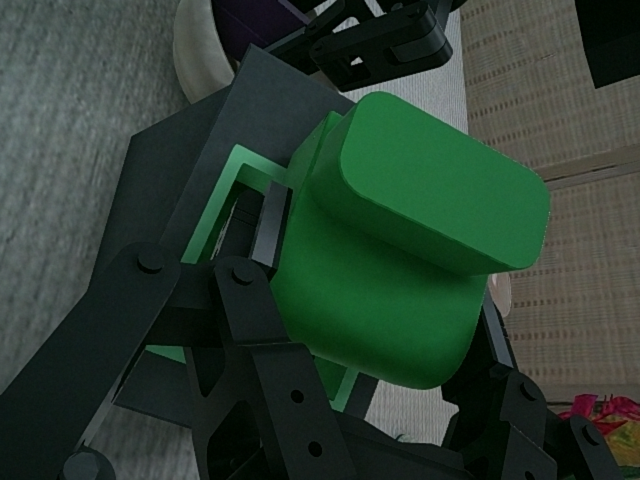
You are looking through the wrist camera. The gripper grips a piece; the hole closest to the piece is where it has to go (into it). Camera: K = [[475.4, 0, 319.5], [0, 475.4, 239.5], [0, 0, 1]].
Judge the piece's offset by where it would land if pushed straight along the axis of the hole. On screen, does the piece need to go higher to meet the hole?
No
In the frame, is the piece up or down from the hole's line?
It's up from the line in the frame.
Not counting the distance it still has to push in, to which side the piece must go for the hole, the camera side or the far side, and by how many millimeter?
To the camera side, 16.7 mm.
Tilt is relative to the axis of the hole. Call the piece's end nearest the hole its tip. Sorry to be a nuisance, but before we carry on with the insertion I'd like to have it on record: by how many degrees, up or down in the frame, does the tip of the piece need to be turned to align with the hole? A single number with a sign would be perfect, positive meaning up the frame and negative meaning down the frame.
+8°
